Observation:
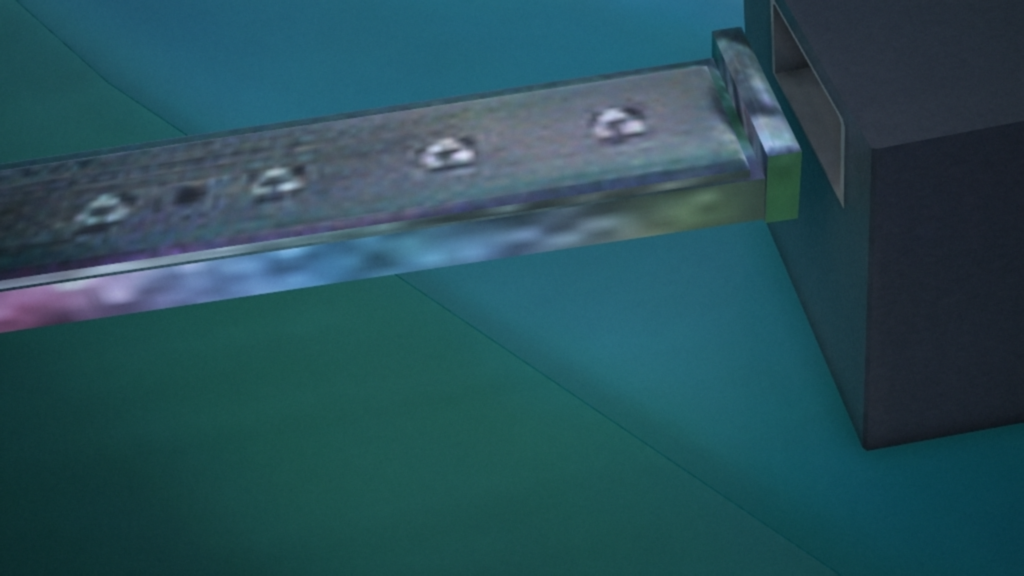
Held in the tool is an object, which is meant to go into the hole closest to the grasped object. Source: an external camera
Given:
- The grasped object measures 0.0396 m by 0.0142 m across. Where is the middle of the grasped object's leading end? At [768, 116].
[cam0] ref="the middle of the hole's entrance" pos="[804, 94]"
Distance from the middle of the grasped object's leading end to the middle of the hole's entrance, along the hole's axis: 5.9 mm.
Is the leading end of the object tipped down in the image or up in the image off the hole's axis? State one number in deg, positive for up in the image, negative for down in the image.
-2

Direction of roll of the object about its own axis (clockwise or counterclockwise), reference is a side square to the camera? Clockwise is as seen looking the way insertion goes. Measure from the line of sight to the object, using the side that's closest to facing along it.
Clockwise

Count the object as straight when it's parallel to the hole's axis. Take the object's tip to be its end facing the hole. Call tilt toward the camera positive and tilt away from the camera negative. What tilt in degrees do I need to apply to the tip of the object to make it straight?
+2°

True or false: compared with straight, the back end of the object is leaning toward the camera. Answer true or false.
true

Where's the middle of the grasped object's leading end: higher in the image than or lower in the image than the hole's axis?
Lower

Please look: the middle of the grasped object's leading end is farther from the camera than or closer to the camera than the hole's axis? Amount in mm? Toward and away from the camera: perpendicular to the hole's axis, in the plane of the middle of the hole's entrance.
Farther, 3.7 mm

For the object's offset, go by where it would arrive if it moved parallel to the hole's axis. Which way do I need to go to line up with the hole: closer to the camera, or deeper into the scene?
Closer to the camera.

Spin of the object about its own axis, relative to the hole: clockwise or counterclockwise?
Clockwise
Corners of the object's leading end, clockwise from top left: [741, 23], [802, 147], [797, 218], [740, 89]
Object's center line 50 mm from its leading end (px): [482, 158]
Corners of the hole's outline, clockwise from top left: [772, 1], [841, 120], [840, 198], [775, 74]
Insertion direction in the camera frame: [0.98, -0.18, -0.04]
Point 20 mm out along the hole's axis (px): [688, 117]
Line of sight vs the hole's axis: 77 deg
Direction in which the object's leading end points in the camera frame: [0.99, -0.15, 0.00]
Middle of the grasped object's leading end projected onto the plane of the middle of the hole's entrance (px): [802, 109]
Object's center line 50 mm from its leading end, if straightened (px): [484, 170]
